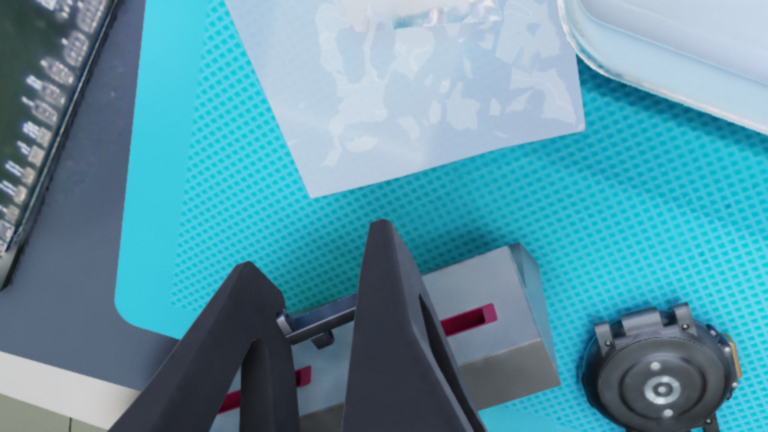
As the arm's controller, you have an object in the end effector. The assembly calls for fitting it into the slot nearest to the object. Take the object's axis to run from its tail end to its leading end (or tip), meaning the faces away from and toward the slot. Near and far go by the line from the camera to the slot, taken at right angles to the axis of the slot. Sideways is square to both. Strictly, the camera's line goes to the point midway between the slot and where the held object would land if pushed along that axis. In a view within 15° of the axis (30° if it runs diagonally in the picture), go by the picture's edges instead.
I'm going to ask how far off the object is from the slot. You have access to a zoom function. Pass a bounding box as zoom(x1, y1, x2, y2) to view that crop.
zoom(270, 172, 530, 432)
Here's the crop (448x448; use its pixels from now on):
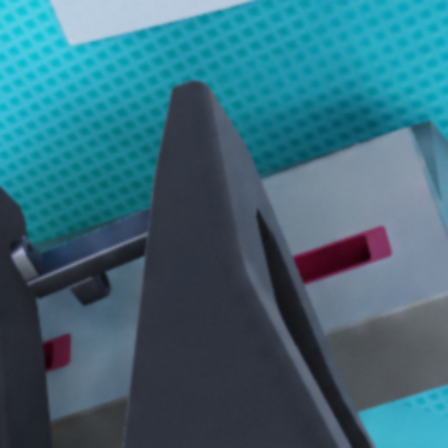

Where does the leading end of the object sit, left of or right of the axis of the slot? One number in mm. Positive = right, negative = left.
-12.7

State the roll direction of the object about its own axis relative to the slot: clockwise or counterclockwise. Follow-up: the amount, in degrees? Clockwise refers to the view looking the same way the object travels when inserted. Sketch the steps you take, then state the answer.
Across its leading end, its midline runs from (87, 299) to (228, 242)
Matched to the slot, that would run from (87, 297) to (229, 245)
So it's rolled about 3° counterclockwise
Answer: 3° counterclockwise

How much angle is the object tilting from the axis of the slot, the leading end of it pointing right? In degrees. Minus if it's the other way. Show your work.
Leading end at (157, 271)
10 mm back along its center line: (119, 220)
If it were straight, that would be at (121, 219)
The difference has a component of 1.3 px left
At about 8.7 px/mm, that's 1.3 / 8.7 = 0.1 mm
Its tail end leans asin(0.1 / 10) = 1° that way, so its leading end points right
Answer: +1

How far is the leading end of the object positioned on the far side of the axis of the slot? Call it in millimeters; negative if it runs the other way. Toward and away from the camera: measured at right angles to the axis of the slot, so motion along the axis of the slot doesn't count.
-8.7

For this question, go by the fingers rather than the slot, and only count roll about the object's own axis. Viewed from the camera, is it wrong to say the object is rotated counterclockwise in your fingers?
No

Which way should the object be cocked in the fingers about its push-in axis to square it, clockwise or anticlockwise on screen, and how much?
clockwise, 7°

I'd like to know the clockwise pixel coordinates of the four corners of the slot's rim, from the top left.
(187, 295), (365, 234), (371, 259), (189, 321)

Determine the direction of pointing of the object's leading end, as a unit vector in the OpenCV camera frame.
[0.41, 0.71, 0.57]

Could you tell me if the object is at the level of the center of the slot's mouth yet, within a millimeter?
No

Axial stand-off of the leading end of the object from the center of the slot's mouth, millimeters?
21.8 mm

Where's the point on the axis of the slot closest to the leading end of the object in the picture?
(217, 177)

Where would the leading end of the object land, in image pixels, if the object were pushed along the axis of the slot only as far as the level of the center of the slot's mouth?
(225, 369)
